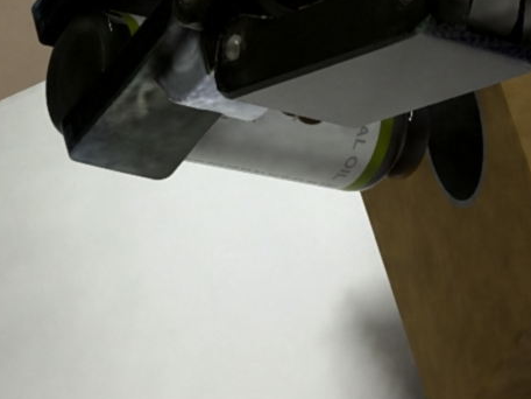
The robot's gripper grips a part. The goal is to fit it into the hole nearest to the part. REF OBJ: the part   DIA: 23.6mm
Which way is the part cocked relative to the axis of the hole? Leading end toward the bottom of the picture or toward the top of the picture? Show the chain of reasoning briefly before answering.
Leading end at x=404, y=136
50 mm back along its center line: x=173, y=91
If it were straight, that would be at x=148, y=173
The difference has a component of 77.2 px toward the top of the picture
At about 5.63 px/mm, that's 77.2 / 5.63 = 13.7 mm
Its tail end leans asin(13.7 / 50) = 16° that way, so its leading end points toward the bottom of the picture
Final answer: down
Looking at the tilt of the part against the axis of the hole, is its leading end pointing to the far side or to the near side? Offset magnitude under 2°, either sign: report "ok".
far side
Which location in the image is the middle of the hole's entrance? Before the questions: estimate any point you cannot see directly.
x=452, y=127
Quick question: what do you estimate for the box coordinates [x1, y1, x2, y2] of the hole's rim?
[423, 54, 483, 200]
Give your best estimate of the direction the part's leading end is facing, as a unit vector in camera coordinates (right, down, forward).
[0.84, 0.17, 0.52]
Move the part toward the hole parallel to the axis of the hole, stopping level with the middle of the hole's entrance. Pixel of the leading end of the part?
x=452, y=129
